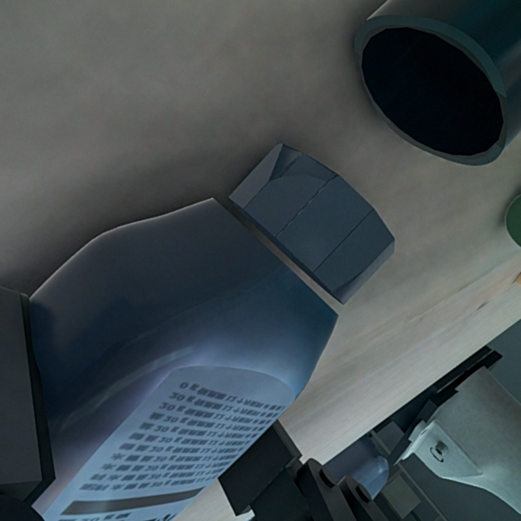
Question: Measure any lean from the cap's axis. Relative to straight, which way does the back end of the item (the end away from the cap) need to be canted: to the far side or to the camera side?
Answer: Far side
